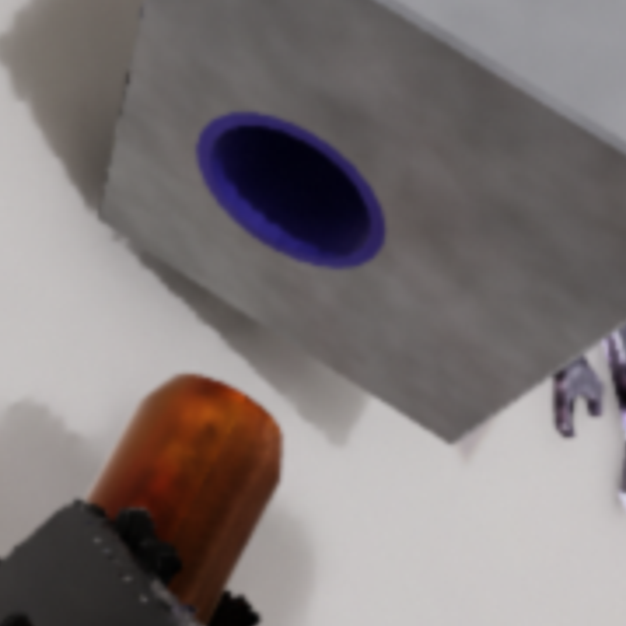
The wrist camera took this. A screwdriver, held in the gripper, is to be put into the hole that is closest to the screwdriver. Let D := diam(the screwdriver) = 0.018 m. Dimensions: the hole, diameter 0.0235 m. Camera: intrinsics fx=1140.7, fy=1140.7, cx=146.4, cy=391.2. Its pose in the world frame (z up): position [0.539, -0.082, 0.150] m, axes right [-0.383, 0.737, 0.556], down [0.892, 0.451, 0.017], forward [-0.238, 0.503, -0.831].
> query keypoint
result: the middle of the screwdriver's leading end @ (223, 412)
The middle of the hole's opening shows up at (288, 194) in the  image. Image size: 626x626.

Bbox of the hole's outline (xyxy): [209, 125, 370, 258]
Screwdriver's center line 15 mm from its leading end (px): (161, 530)
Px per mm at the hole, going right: 7.9
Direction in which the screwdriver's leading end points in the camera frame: [0.45, -0.81, 0.38]
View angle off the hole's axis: 58°
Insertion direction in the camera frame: [0.53, -0.78, 0.34]
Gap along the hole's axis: 32.7 mm
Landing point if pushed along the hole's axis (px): (362, 197)
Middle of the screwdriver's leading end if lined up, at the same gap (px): (151, 396)
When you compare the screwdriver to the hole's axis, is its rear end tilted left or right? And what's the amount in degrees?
Right, 5°
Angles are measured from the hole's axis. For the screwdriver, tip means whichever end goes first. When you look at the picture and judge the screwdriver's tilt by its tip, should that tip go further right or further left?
The tip should go further right.
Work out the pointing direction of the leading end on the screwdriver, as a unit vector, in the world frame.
[-0.98, 0.16, -0.07]
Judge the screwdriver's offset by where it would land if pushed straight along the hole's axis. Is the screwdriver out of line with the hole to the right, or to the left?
right
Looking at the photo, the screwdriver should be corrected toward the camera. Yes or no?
No
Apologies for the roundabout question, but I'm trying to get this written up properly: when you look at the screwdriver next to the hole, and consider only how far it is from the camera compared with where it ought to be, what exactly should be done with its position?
Move it farther from the camera
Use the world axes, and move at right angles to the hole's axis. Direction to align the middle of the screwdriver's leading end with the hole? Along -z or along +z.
-z
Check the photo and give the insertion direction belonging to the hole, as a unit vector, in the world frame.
[-0.98, 0.21, 0.00]
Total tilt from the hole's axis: 5°
